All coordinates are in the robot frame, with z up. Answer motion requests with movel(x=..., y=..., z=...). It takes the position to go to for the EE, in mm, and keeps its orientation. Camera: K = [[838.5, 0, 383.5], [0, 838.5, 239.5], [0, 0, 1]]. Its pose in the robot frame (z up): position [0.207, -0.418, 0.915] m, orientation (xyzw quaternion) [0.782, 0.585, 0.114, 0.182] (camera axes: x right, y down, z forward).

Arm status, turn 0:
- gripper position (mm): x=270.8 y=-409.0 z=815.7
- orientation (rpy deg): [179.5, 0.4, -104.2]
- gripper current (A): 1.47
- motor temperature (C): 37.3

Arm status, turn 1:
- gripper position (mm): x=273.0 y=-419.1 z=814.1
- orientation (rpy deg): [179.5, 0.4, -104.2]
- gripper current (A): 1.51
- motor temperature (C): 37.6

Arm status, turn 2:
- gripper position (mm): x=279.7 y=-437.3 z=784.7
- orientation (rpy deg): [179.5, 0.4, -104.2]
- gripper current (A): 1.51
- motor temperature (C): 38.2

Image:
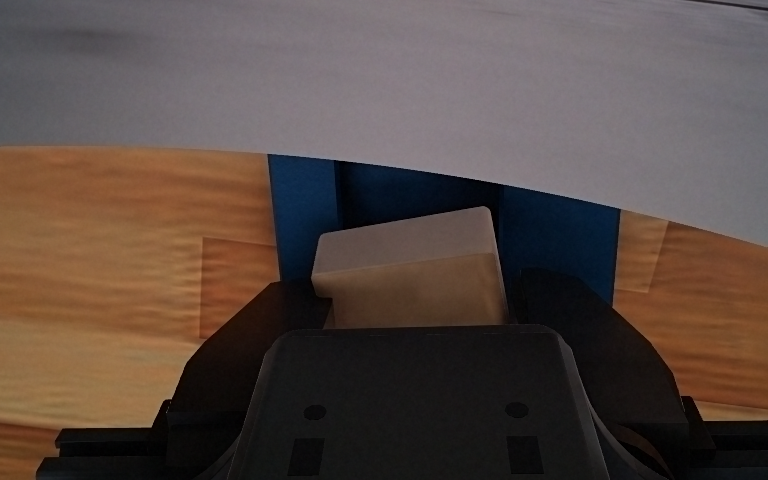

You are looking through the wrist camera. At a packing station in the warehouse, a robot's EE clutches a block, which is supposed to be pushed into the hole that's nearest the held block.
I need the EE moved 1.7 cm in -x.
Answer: movel(x=262.7, y=-437.3, z=784.7)
